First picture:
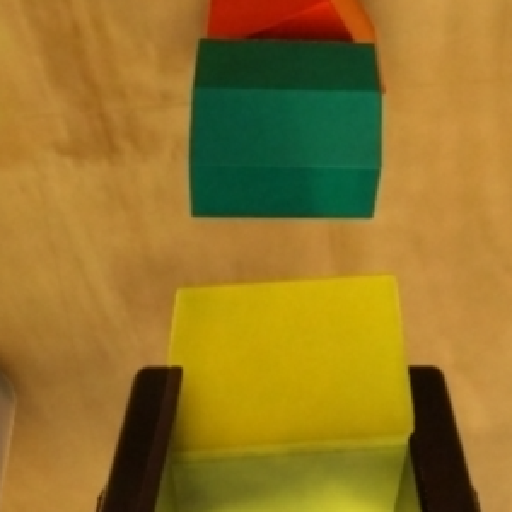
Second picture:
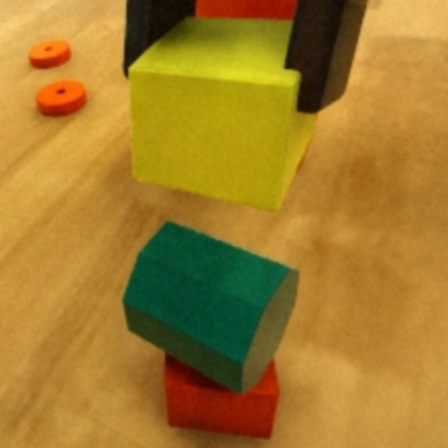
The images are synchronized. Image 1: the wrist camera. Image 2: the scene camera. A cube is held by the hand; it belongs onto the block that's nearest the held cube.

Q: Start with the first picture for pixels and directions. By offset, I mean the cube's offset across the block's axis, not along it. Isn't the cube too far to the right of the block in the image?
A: Yes
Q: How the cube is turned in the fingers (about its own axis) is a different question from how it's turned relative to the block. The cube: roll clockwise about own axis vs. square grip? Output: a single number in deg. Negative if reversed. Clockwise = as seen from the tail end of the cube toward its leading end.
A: -5.7
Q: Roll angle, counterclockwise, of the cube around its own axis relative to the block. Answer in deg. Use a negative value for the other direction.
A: 7.6
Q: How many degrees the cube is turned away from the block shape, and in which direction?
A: 7.6° counterclockwise
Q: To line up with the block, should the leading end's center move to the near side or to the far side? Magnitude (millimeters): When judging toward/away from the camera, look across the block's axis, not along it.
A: far side, 4.3 mm
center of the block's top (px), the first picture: (284, 193)
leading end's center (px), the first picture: (293, 326)
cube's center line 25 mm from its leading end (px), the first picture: (294, 481)
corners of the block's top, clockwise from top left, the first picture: (187, 162), (382, 166), (373, 222), (189, 219)
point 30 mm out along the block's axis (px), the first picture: (284, 326)
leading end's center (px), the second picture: (222, 158)
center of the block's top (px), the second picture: (209, 258)
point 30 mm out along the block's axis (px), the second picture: (208, 176)
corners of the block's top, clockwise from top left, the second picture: (167, 217), (290, 266), (262, 310), (136, 251)
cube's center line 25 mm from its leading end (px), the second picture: (222, 66)
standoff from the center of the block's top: 32.8 mm
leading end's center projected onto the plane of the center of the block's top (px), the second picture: (221, 250)
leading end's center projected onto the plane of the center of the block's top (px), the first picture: (291, 178)
